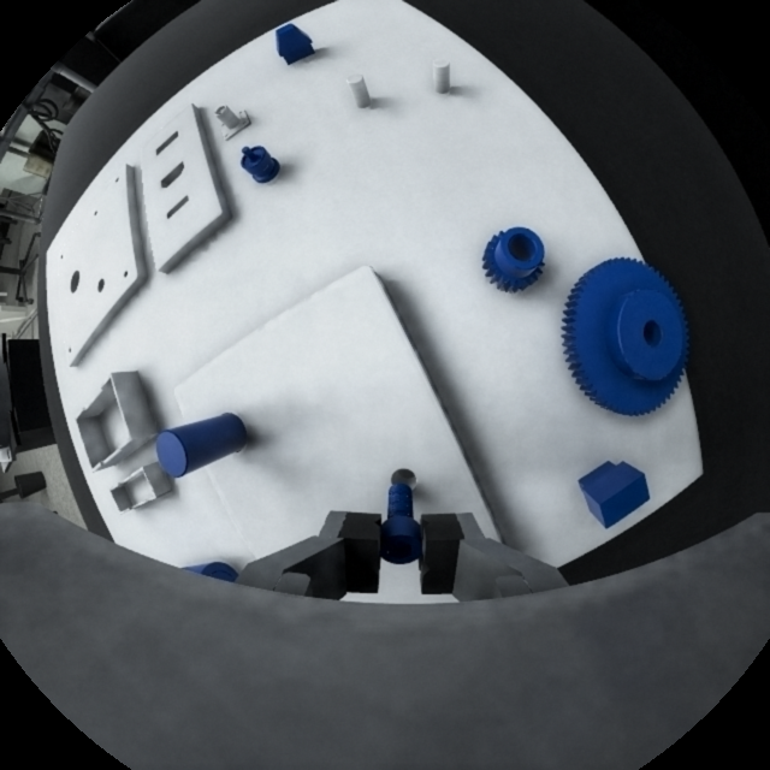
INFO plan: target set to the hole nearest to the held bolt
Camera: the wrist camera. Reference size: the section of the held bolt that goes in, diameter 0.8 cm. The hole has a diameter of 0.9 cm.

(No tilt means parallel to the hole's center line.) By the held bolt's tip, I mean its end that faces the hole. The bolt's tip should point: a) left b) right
b
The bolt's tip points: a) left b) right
a
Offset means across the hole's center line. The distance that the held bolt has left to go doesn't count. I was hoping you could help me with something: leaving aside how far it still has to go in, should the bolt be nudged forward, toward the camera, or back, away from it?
forward
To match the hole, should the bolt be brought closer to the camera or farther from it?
Closer
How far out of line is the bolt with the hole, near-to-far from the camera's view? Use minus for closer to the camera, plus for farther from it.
+2.5 mm
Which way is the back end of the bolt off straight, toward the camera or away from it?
Away from the camera, by 10°.
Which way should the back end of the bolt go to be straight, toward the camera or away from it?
Toward the camera, by 10°.
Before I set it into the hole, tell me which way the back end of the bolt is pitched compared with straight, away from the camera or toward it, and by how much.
Away from the camera by 10°
